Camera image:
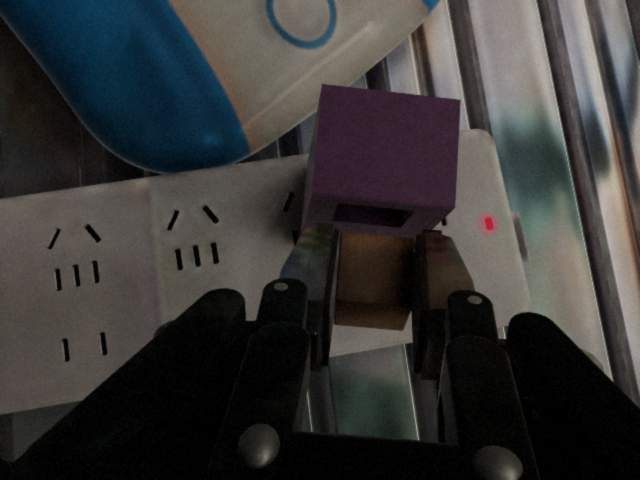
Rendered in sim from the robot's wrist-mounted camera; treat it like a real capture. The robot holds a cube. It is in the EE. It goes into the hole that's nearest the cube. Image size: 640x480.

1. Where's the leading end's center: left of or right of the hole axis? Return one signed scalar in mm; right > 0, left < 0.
1.9
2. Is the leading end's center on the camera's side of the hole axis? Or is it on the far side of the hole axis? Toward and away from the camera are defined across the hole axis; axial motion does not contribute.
Camera's side
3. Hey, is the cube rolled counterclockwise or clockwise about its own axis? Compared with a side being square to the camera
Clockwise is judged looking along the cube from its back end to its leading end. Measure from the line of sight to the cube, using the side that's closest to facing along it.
Clockwise
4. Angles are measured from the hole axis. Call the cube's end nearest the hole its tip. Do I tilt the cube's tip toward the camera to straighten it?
Yes.
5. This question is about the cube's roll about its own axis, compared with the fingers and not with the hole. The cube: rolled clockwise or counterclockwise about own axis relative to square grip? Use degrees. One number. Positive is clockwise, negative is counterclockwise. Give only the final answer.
2
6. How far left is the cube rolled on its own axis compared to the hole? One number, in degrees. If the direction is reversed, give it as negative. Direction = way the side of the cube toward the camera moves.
5
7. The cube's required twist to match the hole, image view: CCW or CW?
CW
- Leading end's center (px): [375, 249]
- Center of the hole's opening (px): [370, 216]
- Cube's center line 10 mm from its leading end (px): [373, 283]
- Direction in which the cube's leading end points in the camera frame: [0.09, -0.90, 0.43]
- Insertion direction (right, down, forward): [0.09, -0.97, 0.21]
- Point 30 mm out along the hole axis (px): [362, 321]
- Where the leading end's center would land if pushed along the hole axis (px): [377, 213]
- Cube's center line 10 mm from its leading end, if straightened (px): [372, 285]
